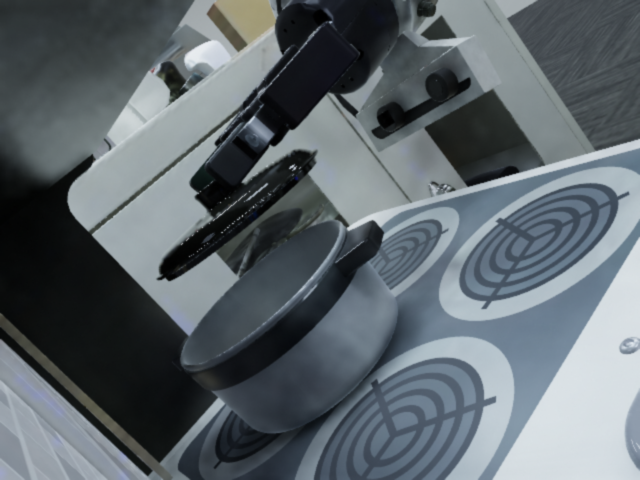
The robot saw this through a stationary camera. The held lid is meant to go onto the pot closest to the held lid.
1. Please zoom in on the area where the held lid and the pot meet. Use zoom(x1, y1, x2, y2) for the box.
zoom(50, 40, 430, 420)
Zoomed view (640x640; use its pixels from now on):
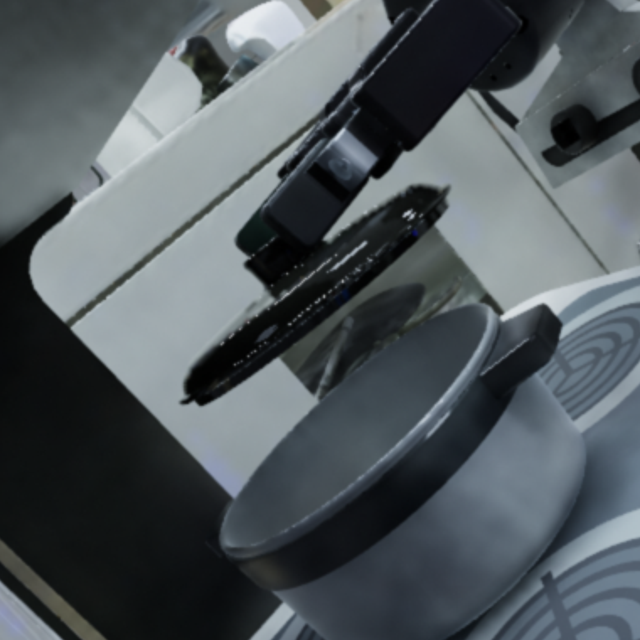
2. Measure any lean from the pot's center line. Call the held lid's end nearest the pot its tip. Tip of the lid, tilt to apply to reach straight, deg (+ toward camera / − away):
-3°
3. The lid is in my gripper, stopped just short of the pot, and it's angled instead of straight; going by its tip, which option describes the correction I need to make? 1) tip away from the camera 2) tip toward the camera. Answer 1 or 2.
1
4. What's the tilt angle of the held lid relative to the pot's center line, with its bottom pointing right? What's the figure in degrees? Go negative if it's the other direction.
-2
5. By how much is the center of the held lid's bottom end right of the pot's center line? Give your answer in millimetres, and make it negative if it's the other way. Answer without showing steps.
+19.8
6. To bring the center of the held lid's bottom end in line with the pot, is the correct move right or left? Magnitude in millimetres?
Left, 19.8 mm
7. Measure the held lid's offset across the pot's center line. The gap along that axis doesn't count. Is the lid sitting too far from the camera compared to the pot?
Yes
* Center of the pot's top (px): (353, 418)
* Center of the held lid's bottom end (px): (324, 301)
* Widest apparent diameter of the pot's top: 361 px
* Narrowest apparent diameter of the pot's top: 85 px
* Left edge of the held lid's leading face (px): (198, 404)
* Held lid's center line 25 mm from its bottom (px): (279, 247)
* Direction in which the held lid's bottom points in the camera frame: [0.61, 0.77, 0.18]
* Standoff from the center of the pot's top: 33.7 mm
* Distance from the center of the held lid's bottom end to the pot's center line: 30.9 mm
